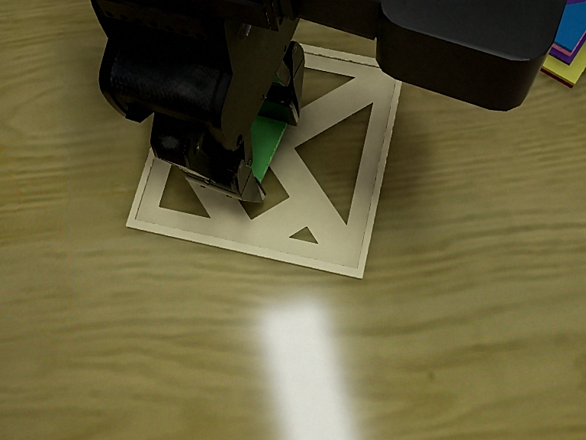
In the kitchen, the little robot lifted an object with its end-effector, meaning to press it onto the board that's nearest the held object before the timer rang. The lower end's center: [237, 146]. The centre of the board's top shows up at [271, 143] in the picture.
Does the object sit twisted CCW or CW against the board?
It sits twisted 9° CW.

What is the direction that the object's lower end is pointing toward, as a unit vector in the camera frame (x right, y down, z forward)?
[0.18, 0.38, 0.91]

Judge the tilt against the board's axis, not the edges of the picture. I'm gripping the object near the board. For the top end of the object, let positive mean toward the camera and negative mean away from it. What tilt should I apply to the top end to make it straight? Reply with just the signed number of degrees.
7

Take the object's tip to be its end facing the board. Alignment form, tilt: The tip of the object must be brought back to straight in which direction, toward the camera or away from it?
The tip must be brought back 7° away from the camera.

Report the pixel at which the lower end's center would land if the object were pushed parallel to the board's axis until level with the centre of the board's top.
[238, 151]

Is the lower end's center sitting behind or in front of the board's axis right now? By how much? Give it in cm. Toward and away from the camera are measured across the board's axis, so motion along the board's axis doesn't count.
In front, 0.25 cm

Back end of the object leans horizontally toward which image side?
Left

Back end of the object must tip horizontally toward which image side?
Right

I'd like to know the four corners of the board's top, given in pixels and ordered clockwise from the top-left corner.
[194, 31], [397, 71], [357, 269], [134, 220]

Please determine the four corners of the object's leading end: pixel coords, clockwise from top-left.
[219, 105], [287, 124], [257, 191], [188, 169]

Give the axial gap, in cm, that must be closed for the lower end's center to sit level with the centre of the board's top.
0.67 cm
